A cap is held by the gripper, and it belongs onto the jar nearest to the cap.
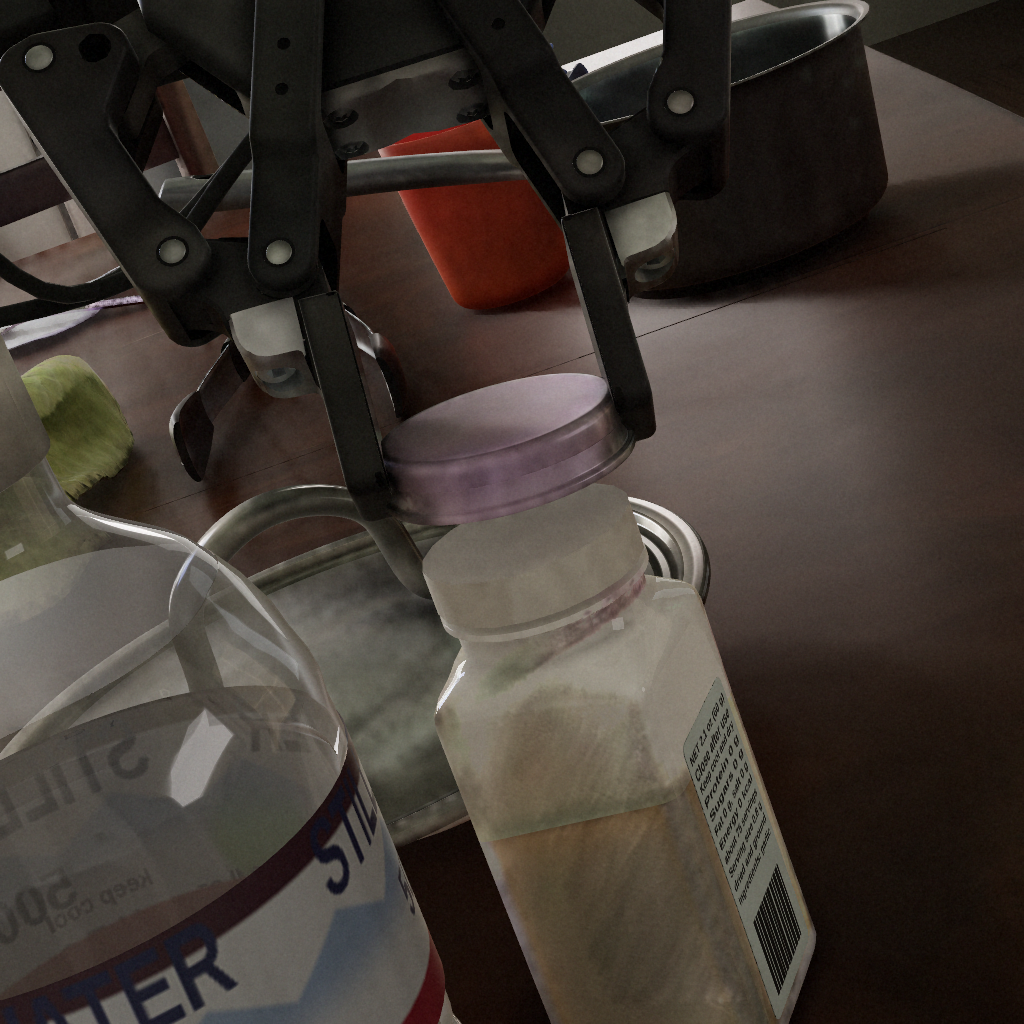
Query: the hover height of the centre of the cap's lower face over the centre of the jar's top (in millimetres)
12 mm
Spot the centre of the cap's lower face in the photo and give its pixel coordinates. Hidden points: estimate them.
[511, 474]
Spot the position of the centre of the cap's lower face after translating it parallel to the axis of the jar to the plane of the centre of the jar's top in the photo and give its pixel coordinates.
[533, 537]
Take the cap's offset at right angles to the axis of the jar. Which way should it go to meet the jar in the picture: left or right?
Left
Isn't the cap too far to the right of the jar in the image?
Yes
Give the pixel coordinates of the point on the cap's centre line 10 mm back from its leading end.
[495, 420]
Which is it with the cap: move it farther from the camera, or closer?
Move it farther from the camera, 4 mm.
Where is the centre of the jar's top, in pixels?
[524, 531]
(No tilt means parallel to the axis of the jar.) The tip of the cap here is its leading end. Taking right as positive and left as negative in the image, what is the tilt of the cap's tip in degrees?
-3°
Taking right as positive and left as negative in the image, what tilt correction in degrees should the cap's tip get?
3°
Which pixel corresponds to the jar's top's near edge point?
[537, 568]
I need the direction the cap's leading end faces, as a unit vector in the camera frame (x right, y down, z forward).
[0.27, 0.91, 0.32]
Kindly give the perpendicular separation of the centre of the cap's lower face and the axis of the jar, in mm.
4 mm
